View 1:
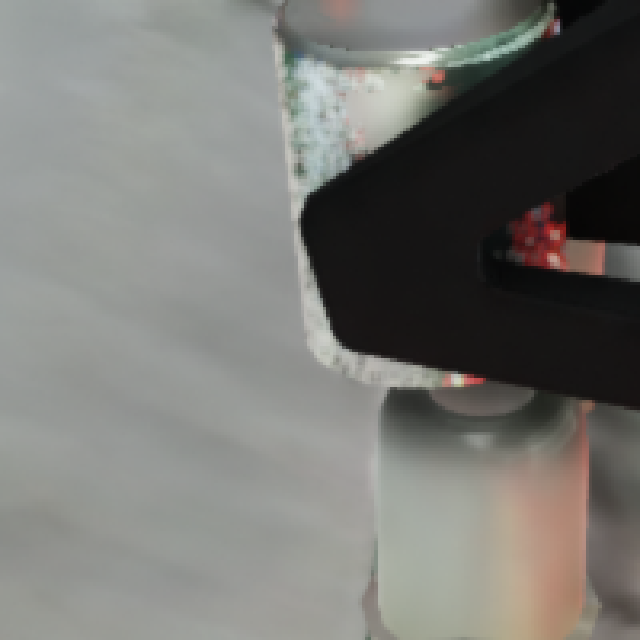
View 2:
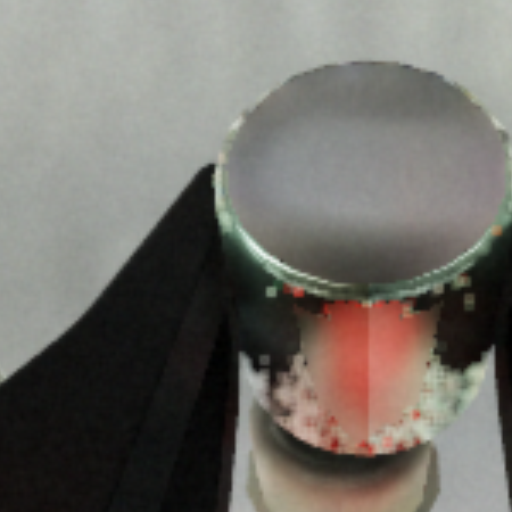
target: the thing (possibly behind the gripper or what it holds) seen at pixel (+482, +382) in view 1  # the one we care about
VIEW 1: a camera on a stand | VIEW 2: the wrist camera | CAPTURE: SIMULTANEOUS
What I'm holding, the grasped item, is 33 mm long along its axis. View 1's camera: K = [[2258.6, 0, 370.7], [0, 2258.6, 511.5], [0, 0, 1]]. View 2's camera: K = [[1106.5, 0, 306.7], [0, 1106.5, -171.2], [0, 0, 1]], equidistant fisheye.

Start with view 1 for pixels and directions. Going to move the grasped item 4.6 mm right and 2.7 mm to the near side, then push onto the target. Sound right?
No. Swing the grasped item's top 4° right, pivoting on its lower end. Then make that move, and guide it straight on.
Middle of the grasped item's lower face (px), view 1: (436, 321)
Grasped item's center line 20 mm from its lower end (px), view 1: (422, 129)
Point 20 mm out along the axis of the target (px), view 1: (487, 193)
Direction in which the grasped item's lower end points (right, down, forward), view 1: [0.08, 0.83, 0.55]
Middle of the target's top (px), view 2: (341, 402)
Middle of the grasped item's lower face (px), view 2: (366, 345)
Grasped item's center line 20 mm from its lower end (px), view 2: (366, 245)
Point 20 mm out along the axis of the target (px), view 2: (340, 328)
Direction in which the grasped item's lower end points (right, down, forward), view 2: [0.04, 0.81, 0.58]
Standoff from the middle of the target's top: 5.2 mm
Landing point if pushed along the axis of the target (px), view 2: (365, 363)
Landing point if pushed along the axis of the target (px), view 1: (435, 368)
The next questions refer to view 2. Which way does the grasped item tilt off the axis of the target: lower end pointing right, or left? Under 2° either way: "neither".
neither
